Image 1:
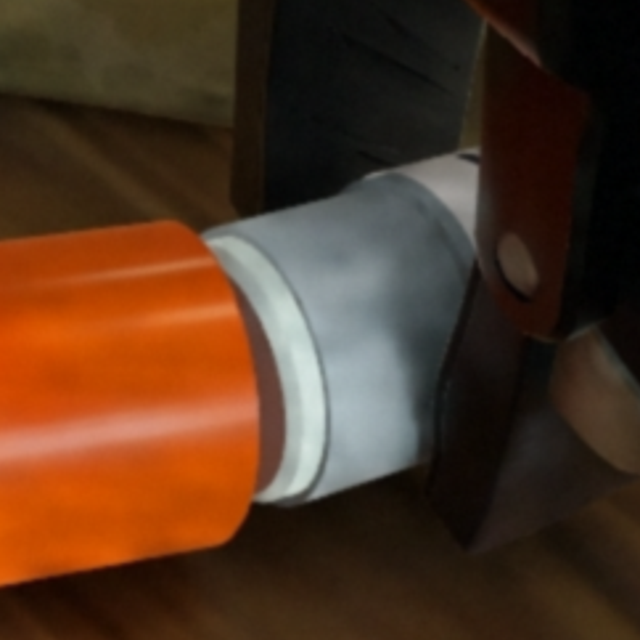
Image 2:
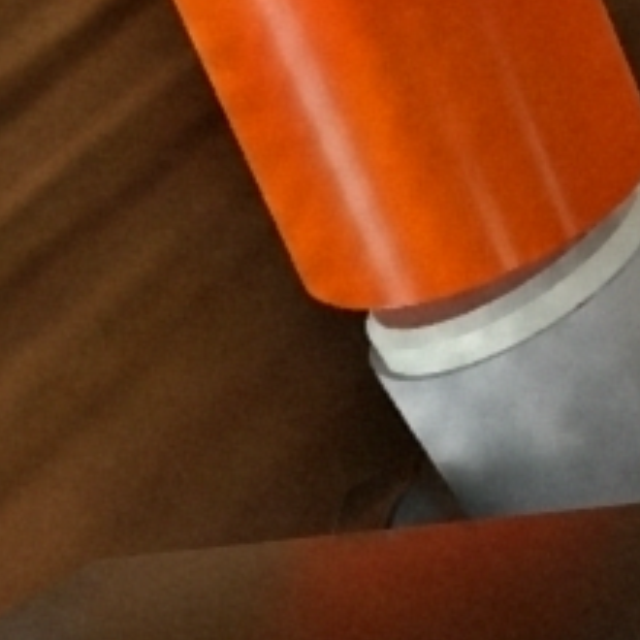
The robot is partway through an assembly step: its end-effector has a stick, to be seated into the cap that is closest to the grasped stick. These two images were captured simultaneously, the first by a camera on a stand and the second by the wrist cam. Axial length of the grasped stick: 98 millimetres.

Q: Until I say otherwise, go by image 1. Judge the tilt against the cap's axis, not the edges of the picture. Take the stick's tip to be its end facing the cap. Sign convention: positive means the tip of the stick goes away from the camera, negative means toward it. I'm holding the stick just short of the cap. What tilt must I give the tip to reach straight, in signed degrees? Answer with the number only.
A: 4

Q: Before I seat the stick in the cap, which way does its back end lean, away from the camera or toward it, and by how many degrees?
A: Away from the camera, by 4 degrees.

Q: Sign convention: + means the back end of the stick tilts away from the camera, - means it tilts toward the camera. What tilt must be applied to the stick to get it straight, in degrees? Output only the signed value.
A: -4

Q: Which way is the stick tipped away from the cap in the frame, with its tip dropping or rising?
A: dropping

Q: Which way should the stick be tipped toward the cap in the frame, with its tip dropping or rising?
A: rising
